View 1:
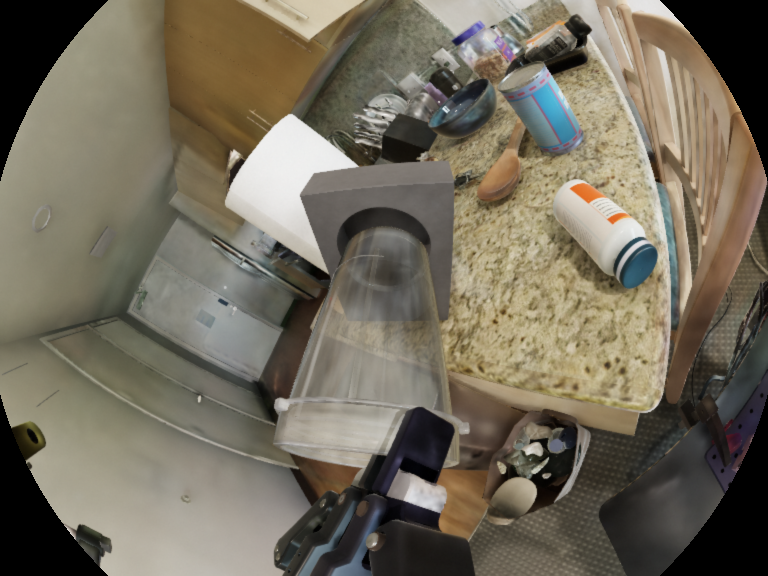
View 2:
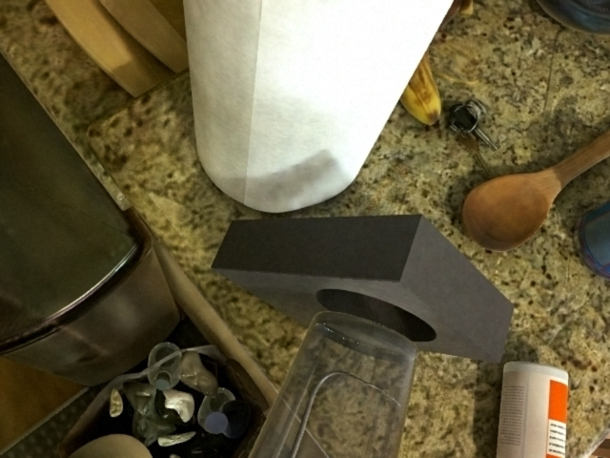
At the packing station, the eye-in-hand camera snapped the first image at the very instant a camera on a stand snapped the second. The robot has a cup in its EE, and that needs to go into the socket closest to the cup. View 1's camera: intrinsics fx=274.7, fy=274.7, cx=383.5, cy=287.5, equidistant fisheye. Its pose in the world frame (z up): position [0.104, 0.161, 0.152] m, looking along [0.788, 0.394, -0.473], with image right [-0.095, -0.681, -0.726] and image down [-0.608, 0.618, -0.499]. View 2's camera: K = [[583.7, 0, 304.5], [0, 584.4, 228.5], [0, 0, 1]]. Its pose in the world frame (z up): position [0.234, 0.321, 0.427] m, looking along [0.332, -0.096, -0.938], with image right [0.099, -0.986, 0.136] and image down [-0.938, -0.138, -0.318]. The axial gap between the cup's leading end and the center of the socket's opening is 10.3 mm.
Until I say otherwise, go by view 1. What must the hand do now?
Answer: Move the cup 4 mm left and 4 mm closer to the camera. Then push it straight in.
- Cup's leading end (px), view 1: x=386, y=258
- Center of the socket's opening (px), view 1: x=383, y=247
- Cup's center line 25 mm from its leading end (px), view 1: x=383, y=280
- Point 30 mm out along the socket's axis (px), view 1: x=379, y=271
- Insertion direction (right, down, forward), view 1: [0.09, -0.75, 0.66]
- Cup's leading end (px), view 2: x=366, y=331
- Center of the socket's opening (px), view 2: x=374, y=316
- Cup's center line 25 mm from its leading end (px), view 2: x=354, y=368
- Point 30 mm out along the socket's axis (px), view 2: x=359, y=360
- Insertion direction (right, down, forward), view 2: [0.36, -0.87, 0.35]
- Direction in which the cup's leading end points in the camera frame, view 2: [0.34, -0.88, 0.34]
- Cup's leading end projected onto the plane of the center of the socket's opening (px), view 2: x=371, y=317
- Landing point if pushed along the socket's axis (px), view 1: x=387, y=251

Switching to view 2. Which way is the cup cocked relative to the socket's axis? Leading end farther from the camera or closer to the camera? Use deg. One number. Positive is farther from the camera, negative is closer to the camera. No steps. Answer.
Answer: 0
